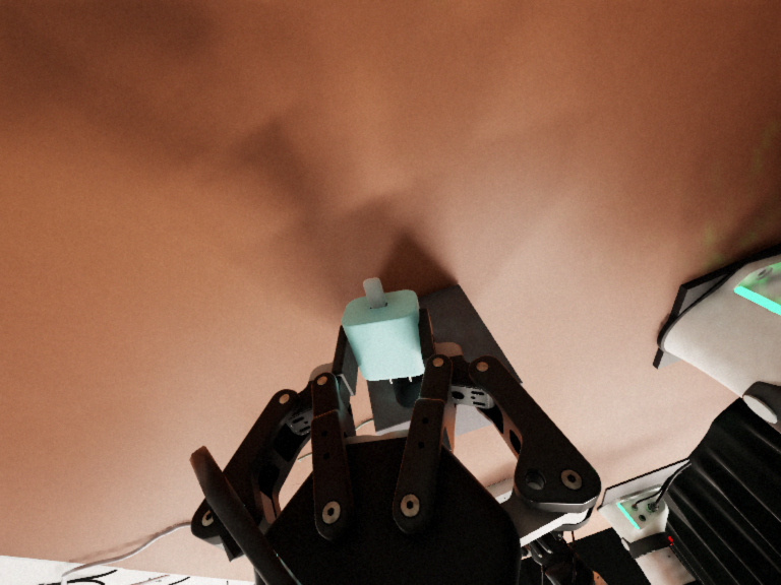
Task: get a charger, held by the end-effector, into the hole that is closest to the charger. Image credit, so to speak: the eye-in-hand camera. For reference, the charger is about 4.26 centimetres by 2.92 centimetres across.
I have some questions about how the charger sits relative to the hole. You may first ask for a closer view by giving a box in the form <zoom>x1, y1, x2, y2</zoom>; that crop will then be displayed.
<zoom>200, 210, 490, 500</zoom>
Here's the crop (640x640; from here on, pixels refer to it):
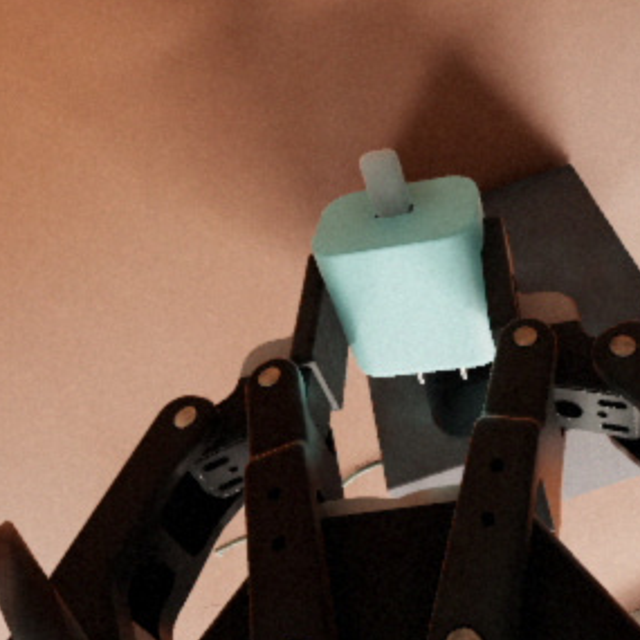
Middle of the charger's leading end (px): [443, 374]
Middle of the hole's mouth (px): [497, 374]
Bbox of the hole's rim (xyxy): [422, 318, 576, 436]
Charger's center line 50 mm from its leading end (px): [401, 236]
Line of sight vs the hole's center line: 32.6 degrees
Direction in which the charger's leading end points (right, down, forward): [0.24, 0.85, 0.47]
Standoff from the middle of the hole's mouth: 1.70 cm
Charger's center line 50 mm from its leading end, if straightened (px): [400, 264]
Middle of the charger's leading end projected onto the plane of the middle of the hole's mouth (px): [455, 403]

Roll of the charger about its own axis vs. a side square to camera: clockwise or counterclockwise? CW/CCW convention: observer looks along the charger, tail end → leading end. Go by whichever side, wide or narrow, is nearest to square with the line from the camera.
Clockwise

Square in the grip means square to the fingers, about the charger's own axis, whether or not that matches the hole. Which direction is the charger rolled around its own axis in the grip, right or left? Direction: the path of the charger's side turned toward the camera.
Left

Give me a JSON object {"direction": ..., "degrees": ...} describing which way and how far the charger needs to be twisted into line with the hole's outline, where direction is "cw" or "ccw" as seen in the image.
{"direction": "ccw", "degrees": 14.5}

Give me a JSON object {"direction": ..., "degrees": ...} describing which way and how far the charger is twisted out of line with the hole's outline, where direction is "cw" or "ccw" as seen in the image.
{"direction": "cw", "degrees": 14.5}

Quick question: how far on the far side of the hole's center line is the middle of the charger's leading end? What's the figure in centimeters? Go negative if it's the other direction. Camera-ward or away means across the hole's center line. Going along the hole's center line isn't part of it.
-0.50

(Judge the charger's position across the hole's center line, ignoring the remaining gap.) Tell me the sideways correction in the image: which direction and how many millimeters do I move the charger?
Right, 15.3 mm

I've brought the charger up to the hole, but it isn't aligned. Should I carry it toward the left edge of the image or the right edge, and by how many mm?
The right edge, 15.3 mm

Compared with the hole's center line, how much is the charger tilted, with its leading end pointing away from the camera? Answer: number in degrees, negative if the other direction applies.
-12.0

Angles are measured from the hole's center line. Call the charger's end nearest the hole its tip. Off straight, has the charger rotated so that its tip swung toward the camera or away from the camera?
Toward the camera
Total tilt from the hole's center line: 12.3 degrees
